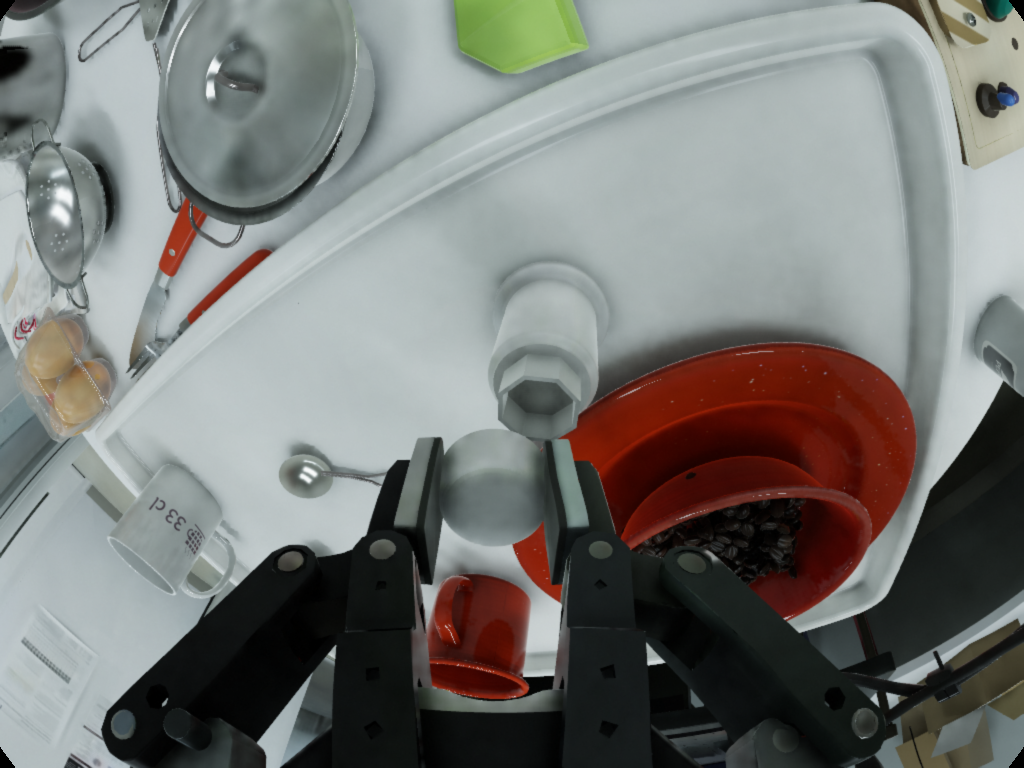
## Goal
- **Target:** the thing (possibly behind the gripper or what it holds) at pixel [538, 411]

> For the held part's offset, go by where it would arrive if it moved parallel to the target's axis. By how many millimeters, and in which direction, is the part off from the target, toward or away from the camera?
14.0 mm away from the camera

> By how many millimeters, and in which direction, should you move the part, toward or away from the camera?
14.0 mm toward the camera

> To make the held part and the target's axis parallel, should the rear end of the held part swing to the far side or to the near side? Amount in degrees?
Far side, 14 degrees

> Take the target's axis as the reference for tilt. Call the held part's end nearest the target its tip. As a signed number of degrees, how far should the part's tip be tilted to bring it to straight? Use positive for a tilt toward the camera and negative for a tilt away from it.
+14°
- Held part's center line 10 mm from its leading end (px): (493, 496)
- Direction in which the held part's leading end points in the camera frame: [-0.03, -0.36, 0.93]
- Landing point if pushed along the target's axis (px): (502, 439)
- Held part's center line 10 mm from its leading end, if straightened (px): (488, 502)
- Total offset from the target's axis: 16.9 mm
